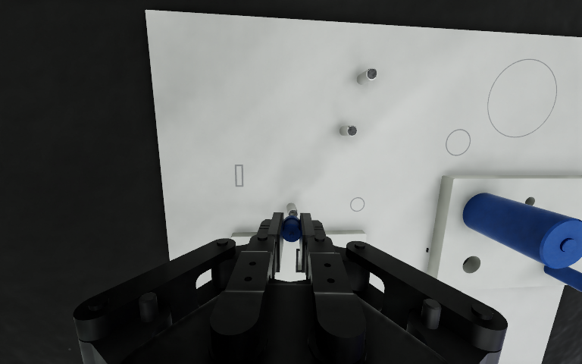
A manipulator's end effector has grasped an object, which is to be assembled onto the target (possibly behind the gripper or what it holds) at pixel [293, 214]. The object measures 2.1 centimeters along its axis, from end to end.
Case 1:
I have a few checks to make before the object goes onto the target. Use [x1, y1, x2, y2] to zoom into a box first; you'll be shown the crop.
[240, 170, 340, 270]
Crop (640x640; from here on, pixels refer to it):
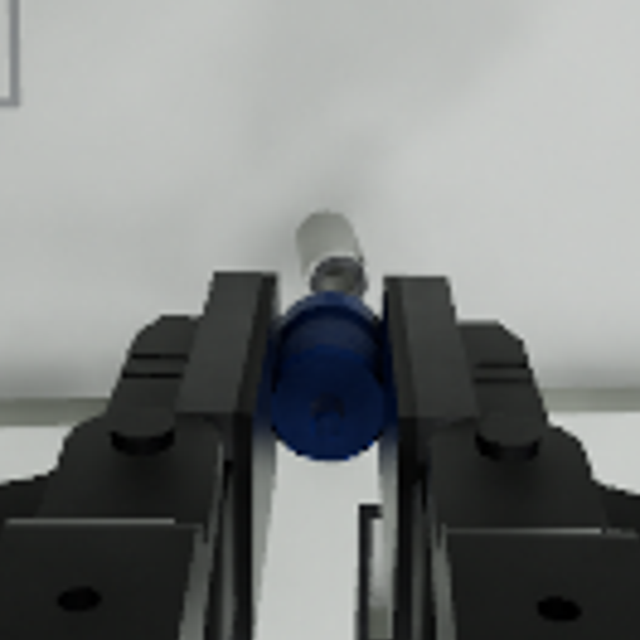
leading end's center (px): [330, 343]
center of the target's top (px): [338, 283]
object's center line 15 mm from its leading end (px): [328, 402]
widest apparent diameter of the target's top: 67 px
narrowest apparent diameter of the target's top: 63 px
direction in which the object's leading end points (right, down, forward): [0.01, -0.22, 0.98]
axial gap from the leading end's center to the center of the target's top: 18.4 mm
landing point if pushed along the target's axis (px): [315, 285]
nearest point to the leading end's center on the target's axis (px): [355, 341]
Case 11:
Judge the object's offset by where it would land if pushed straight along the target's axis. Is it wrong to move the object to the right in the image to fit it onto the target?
No
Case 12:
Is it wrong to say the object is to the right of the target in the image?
Yes
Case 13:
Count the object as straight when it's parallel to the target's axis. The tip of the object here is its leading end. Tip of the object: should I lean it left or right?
Left.
